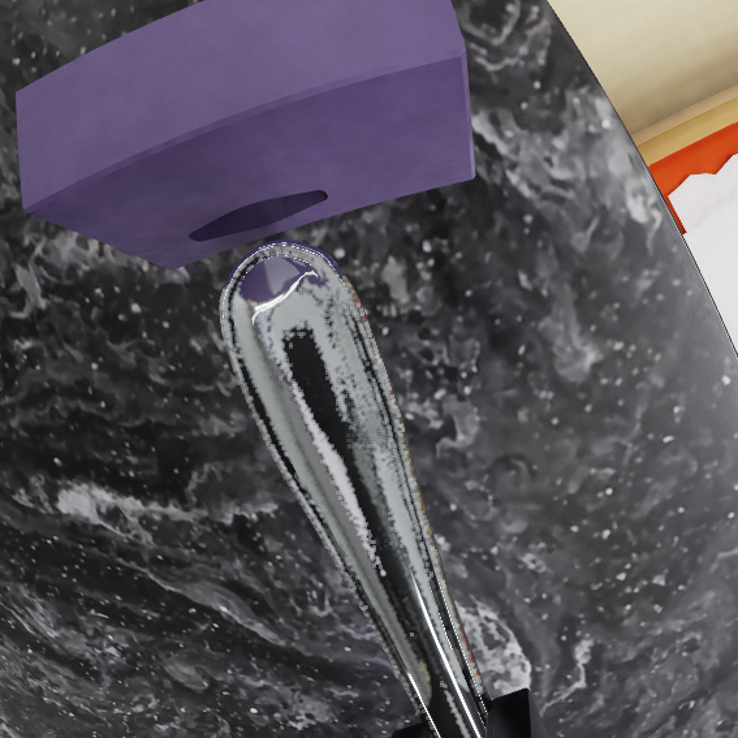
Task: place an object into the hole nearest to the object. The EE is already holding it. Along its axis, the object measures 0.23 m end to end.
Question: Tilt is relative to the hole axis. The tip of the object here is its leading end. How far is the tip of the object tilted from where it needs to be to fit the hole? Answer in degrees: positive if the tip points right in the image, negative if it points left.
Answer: -9°

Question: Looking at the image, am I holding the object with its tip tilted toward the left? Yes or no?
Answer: Yes

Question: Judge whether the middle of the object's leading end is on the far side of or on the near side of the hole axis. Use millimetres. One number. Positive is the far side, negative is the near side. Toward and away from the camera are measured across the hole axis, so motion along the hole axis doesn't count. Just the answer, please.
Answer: -5.6

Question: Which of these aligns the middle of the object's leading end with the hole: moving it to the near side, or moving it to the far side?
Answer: Far side

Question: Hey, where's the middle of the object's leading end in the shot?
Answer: [260, 246]

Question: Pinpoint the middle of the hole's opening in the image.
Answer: [257, 215]

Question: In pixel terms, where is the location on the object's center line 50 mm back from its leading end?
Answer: [394, 570]

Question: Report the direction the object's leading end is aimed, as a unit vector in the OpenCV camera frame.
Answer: [-0.38, -0.91, -0.16]

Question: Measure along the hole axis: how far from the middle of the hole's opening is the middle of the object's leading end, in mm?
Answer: 6.9 mm

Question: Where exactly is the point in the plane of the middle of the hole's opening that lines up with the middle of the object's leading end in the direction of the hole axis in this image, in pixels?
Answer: [251, 203]

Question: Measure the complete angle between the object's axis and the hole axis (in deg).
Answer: 9°
